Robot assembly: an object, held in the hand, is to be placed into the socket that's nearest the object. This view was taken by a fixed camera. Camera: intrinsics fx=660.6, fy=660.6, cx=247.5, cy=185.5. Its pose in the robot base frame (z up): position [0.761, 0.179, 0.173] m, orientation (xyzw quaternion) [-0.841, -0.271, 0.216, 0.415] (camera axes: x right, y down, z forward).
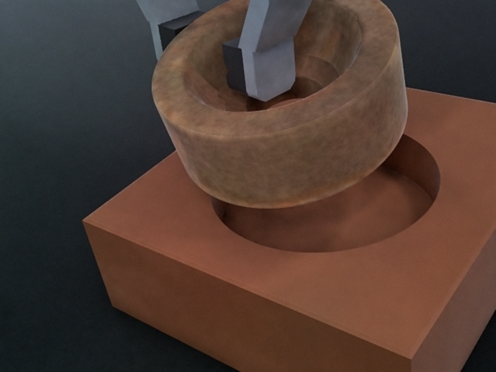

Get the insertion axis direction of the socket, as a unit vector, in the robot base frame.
[0.00, 0.00, -1.00]

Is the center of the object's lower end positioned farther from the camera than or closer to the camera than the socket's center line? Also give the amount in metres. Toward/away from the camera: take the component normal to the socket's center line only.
0.0058 m farther

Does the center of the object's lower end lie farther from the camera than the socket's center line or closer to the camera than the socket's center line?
Farther

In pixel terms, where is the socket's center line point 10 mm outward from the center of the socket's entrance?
[320, 153]

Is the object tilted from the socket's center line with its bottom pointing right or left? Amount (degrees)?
7° right

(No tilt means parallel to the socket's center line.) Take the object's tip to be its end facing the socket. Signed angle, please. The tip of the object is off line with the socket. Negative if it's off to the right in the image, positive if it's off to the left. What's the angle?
-7°

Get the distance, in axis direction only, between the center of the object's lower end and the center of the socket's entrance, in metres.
0.0193

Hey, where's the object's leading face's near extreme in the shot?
[300, 207]

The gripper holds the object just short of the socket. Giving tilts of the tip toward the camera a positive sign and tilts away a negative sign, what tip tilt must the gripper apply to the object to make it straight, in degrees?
+11°

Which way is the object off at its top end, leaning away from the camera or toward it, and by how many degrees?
Toward the camera, 11°

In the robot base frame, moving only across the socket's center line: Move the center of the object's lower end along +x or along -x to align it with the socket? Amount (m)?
0.0105 m +x

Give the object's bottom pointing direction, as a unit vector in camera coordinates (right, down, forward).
[0.26, 0.68, 0.69]

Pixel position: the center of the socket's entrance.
[322, 177]

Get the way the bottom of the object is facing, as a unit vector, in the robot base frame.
[-0.02, 0.22, -0.98]

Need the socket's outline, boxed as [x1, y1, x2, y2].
[211, 120, 439, 252]

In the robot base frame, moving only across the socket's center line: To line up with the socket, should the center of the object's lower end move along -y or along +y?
+y

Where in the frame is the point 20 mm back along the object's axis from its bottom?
[277, 78]

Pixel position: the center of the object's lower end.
[291, 124]

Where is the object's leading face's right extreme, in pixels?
[406, 100]

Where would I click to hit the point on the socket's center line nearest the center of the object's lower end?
[317, 130]

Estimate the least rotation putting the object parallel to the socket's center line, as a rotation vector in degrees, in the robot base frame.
[-13, -1, 0]

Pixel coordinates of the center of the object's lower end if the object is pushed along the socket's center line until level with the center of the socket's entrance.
[296, 171]
